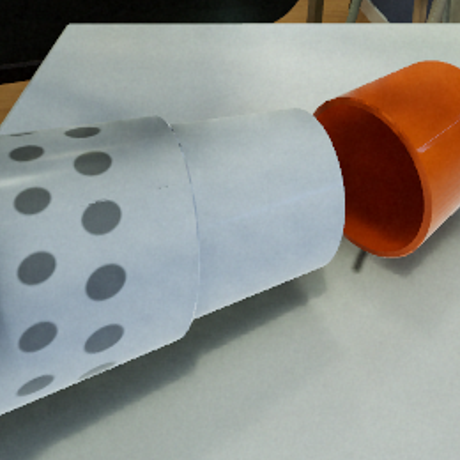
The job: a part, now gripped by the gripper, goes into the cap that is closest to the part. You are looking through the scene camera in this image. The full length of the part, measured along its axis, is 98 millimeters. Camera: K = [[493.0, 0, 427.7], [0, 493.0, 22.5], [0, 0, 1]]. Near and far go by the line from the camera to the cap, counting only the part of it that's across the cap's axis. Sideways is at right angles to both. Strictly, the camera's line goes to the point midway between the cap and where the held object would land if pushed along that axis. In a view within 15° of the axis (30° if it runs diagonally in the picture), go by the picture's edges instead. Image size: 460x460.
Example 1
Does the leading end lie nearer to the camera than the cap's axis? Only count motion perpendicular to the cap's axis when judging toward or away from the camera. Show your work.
Leading end at x=300, y=185, cap at x=360, y=178
Gap along the axis ≈ 7.9 mm
Pushed straight in, it lands at x=338, y=163
Its miss has a component of 12.2 px further from the camera
Scale that way ≈ 3.94 px/mm
Offset = 12.2 / 3.94 = 3.1 mm
Answer: No

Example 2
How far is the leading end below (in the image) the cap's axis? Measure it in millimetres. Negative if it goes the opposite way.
-4.0

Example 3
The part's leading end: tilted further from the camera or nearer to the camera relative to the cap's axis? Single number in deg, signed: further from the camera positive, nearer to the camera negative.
-3

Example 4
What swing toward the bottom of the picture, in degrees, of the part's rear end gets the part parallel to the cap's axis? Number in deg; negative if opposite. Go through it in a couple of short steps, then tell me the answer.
Leading end at x=300, y=185
30 mm back along its center line: x=53, y=251
If it were straight, that would be at x=74, y=321
The difference has a component of 73.4 px toward the top of the picture
At about 9.5 px/mm, that's 73.4 / 9.5 = 7.7 mm
Its rear end leans asin(7.7 / 30) = 15° that way, so its leading end points toward the bottom of the picture
Answer: +15
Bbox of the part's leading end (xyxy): [265, 107, 344, 267]
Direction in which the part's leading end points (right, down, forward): [0.72, -0.01, 0.69]
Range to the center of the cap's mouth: 8.3 cm
